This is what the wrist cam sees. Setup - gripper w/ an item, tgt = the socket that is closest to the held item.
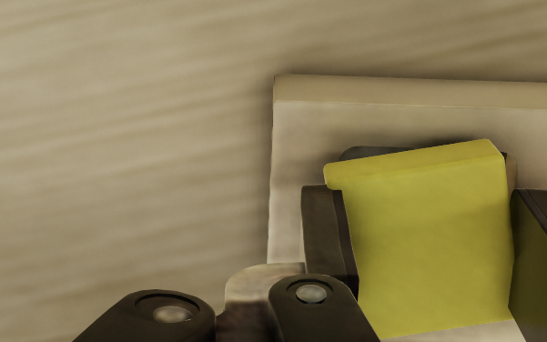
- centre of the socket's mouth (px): [419, 233]
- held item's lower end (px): [416, 229]
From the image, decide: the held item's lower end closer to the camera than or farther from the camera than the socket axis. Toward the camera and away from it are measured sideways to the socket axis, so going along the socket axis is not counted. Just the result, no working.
closer
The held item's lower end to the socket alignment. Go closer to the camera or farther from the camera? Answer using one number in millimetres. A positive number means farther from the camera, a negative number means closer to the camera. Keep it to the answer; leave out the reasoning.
+4.9
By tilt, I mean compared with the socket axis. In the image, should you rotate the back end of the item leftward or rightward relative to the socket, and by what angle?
Leftward, 4.3°
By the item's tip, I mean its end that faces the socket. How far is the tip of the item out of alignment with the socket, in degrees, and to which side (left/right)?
4.3 degrees, left
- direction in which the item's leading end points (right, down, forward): [0.01, -0.24, 0.97]
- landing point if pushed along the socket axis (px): [411, 212]
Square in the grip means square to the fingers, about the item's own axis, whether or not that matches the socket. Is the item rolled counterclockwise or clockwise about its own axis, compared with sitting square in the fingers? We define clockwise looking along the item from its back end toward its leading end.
counterclockwise
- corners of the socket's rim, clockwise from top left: [338, 144], [521, 152], [496, 315], [326, 308]
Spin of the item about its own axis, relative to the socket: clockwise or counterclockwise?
counterclockwise
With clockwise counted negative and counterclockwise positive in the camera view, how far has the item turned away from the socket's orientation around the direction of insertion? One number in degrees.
+11.2°
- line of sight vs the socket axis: 32.1 deg
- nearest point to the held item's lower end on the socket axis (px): [424, 250]
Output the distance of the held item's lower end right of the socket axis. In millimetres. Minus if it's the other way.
-0.5
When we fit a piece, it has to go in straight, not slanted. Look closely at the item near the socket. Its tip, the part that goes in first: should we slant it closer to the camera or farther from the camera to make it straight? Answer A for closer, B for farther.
A
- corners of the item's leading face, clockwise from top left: [321, 162], [489, 136], [507, 293], [346, 317]
